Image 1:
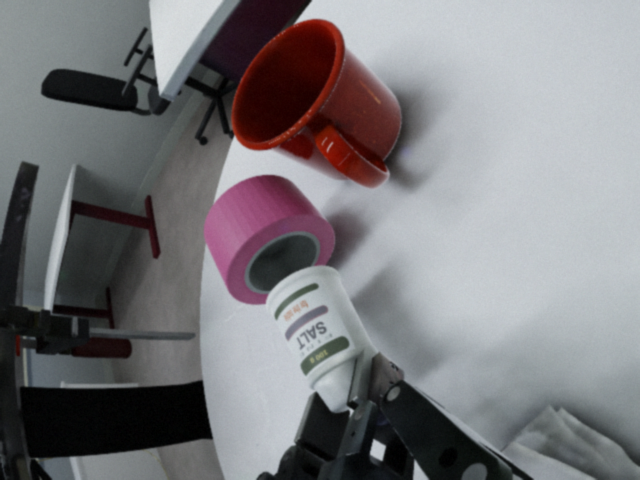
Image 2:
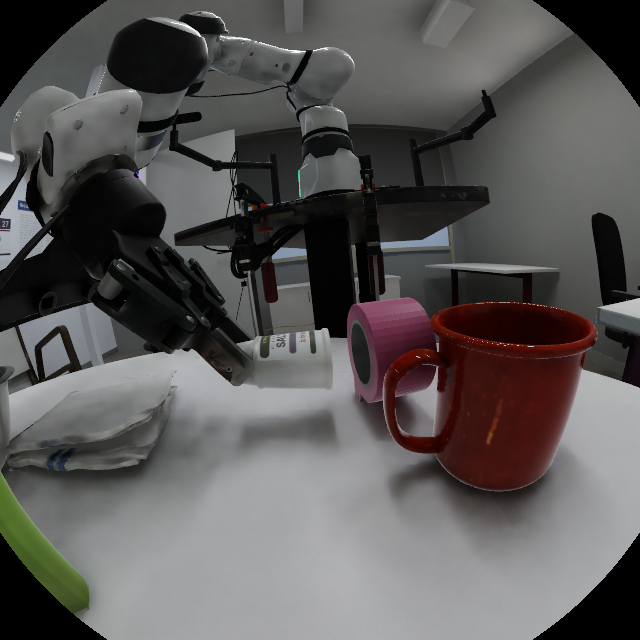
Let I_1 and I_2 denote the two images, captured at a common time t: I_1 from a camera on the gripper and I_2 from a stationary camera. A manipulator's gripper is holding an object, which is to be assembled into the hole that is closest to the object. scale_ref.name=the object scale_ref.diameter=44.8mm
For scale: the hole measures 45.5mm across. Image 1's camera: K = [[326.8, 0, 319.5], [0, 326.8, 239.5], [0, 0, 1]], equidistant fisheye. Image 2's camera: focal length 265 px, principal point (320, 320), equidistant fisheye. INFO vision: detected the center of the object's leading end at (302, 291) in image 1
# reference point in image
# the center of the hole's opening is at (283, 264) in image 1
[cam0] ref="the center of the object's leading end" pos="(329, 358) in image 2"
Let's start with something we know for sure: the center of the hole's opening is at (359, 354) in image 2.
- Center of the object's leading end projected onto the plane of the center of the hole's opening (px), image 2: (360, 353)
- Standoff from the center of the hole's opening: 23 mm
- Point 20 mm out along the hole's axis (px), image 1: (300, 288)
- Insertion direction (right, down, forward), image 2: [0.98, -0.14, 0.13]
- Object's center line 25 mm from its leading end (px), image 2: (294, 361)
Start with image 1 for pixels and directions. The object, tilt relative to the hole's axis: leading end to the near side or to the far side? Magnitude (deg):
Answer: Near side, 1°
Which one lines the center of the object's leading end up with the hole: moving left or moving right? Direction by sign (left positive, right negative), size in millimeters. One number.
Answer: 0
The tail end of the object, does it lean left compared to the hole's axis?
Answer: Yes
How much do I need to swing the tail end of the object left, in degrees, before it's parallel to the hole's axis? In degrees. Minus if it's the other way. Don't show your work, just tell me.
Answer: -6
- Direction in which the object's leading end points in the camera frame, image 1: [-0.43, -0.70, 0.57]
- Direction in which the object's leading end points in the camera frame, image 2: [1.00, -0.07, 0.05]
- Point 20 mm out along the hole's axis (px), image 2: (333, 358)
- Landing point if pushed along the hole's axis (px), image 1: (284, 263)
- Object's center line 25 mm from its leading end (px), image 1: (322, 328)
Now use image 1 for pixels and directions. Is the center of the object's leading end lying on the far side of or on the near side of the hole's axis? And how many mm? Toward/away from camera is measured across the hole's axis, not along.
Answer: Near side, 1 mm
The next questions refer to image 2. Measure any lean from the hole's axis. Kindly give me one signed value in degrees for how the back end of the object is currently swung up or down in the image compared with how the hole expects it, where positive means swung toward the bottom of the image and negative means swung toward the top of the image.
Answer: -4°
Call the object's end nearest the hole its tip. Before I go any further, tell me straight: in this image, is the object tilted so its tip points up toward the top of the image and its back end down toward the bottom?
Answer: No
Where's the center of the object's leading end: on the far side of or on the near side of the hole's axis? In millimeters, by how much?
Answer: Near side, 1 mm
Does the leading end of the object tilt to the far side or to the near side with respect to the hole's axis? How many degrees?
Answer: Near side, 4°
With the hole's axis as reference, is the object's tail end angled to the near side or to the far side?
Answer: Far side
